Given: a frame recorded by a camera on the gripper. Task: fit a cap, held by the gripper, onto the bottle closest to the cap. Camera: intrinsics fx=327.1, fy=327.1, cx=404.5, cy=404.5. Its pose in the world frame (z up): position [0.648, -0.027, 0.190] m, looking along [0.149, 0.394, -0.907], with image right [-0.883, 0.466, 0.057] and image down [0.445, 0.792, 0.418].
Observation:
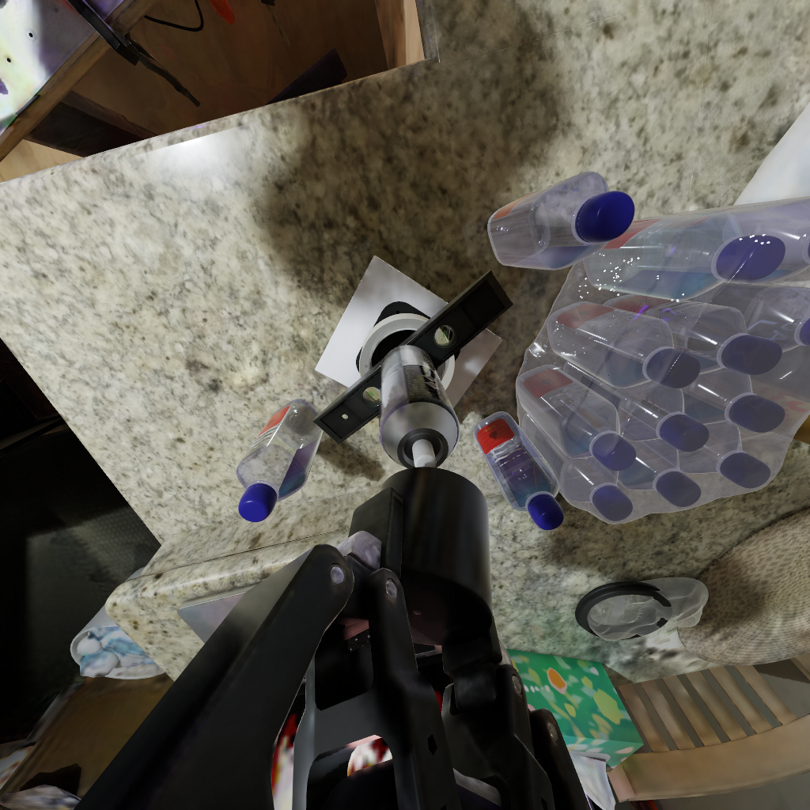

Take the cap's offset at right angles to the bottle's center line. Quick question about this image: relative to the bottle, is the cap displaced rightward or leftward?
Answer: It's displaced leftward.
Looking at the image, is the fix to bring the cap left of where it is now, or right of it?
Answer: The fix is to bring it right.
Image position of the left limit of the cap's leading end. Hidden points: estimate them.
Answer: (379, 506)
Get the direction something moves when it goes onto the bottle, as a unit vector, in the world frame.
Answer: [0.00, 0.00, -1.00]
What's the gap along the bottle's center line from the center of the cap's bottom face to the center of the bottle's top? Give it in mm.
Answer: 27.8 mm
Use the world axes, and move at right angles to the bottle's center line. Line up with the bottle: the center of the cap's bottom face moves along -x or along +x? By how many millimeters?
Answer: -x, 2.3 mm
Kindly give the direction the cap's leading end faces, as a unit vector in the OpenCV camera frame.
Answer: [0.17, -0.54, 0.82]
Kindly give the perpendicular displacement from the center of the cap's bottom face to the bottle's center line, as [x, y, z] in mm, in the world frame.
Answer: [-2.3, -3.8, 0.0]
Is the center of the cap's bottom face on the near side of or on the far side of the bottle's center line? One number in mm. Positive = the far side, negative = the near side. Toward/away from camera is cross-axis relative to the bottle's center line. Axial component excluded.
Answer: 4.3
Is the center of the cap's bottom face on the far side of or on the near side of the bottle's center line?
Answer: Far side
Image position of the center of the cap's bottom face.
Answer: (431, 507)
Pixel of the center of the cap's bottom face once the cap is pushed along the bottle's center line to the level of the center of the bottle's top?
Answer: (424, 471)
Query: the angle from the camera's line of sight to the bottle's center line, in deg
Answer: 36°
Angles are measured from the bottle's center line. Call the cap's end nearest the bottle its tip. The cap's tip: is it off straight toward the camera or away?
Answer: Toward, by 6°.
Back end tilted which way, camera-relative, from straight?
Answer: Away from the camera.
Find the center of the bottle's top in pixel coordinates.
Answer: (425, 464)
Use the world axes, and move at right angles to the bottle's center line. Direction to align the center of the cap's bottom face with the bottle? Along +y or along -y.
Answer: -y
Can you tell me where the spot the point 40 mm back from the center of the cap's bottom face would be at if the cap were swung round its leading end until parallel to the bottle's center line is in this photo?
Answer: (446, 585)
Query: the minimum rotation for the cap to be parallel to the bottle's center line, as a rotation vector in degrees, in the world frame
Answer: [1, -16, 0]
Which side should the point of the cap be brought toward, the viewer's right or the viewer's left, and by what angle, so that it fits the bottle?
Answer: The viewer's left, 15°
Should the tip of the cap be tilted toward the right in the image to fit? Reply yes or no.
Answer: no
